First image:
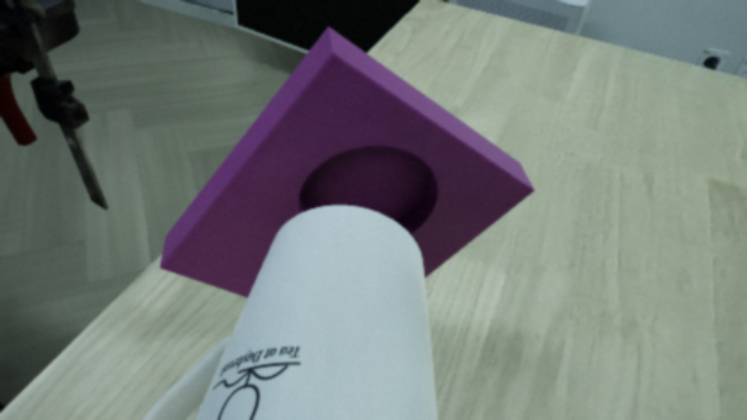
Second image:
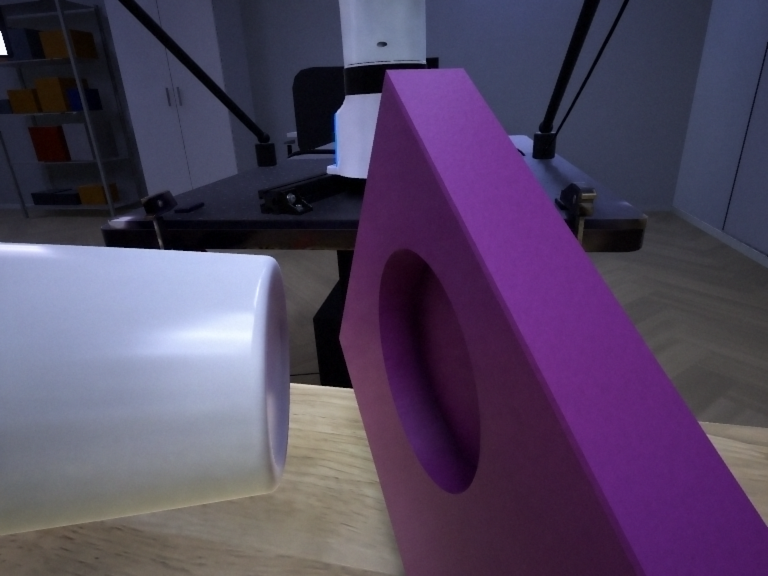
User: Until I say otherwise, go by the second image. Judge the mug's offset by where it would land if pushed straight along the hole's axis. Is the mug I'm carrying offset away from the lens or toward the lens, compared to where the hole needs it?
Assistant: It's offset away from the lens.
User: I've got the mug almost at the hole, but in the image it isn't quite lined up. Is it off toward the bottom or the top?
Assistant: top
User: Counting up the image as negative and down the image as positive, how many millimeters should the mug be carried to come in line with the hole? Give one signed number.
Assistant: +8 mm
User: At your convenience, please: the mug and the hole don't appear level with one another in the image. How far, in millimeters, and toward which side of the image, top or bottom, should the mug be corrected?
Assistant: Toward the bottom, 8 mm
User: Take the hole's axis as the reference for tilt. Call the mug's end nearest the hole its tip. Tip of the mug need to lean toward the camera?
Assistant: No
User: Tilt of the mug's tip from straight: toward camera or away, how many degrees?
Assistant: Toward, 10°
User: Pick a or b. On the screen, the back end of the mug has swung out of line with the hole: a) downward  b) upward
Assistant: b
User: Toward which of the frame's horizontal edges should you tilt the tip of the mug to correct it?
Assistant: Toward the top edge
